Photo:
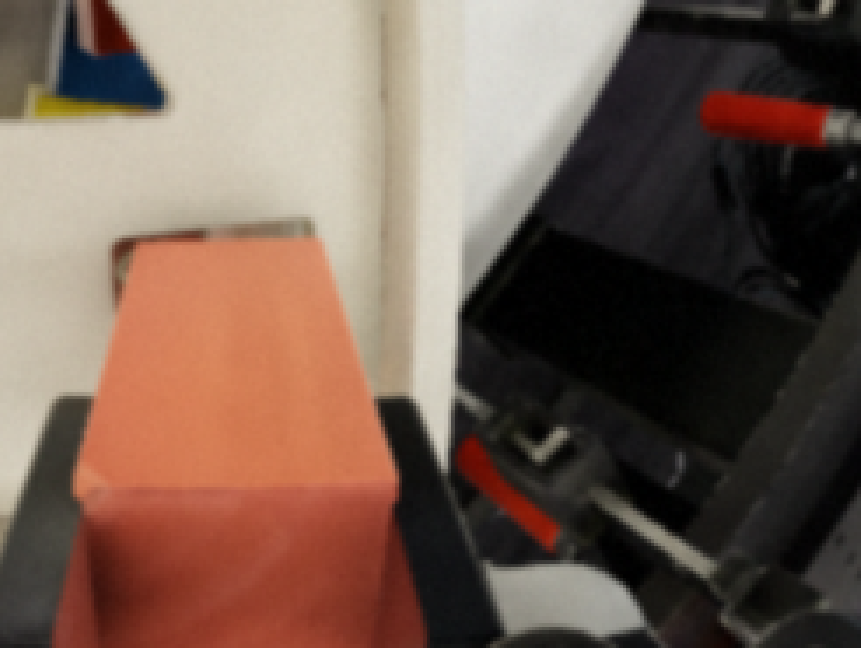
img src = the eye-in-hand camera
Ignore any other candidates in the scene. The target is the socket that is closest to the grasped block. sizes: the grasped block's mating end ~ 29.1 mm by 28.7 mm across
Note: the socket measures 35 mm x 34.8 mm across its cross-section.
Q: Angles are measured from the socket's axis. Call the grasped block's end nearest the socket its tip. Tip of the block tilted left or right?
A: Right
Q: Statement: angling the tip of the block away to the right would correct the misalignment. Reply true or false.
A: false
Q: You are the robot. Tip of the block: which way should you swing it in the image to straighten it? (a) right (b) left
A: b
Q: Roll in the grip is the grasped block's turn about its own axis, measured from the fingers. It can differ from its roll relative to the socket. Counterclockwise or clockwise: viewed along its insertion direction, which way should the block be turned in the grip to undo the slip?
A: It should be turned clockwise in the grip.
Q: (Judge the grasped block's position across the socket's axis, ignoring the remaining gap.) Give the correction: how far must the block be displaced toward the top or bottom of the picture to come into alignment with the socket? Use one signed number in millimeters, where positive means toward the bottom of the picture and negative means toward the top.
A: +4.1 mm
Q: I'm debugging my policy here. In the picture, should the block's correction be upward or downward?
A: Downward
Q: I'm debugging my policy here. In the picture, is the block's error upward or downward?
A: Upward
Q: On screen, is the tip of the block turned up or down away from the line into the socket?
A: up
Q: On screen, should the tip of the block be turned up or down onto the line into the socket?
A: down
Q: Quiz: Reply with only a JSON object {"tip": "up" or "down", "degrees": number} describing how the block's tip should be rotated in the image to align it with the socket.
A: {"tip": "down", "degrees": 5}
